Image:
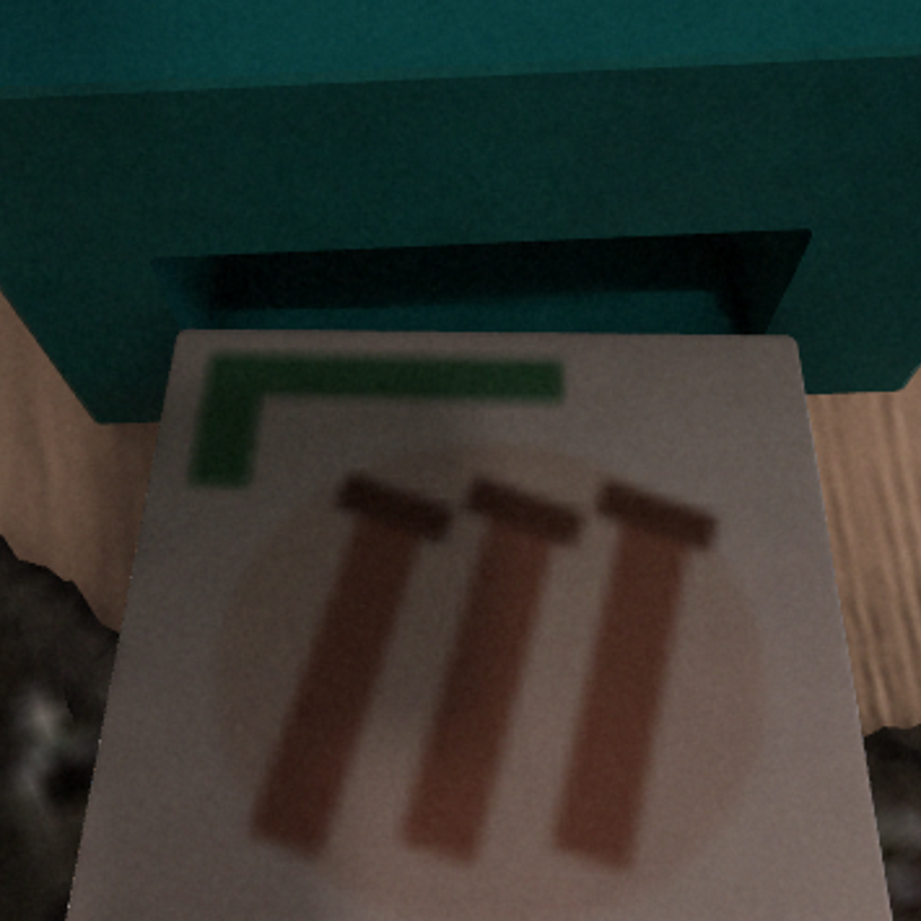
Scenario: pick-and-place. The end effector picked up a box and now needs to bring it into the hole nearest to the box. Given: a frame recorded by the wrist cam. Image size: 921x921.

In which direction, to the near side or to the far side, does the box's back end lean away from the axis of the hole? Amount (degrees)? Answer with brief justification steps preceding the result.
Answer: If it were straight, the box would be seen about 61° from end-on
It's seen about 60° from end-on
Its back end leans 61 - 60 = 1° to the near side, so its leading end points to the far side
So: near side, 1°
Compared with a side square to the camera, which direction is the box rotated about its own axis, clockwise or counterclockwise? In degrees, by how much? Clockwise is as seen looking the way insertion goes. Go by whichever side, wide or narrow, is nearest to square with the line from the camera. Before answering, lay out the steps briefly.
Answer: Across its leading end, its midline runs from (199, 382) to (768, 389)
Square to the camera, that would run from (200, 383) to (769, 388)
So it's rolled about 0°
So: 0°
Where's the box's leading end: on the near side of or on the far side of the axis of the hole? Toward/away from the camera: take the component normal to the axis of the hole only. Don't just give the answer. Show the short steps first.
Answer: Leading end at (481, 386), hole at (478, 313)
Gap along the axis ≈ 4.5 mm
Pushed straight in, it lands at (479, 353)
Its miss has a component of 40.3 px to the far side
Scale that way ≈ 4.51 px/mm
Offset = 40.3 / 4.51 = 8.9 mm
So: far side
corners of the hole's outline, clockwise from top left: (146, 258), (815, 228), (754, 358), (205, 381)
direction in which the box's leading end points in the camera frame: [0.03, -0.87, 0.48]
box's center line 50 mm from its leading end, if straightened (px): (507, 842)
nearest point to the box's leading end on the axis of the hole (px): (480, 347)
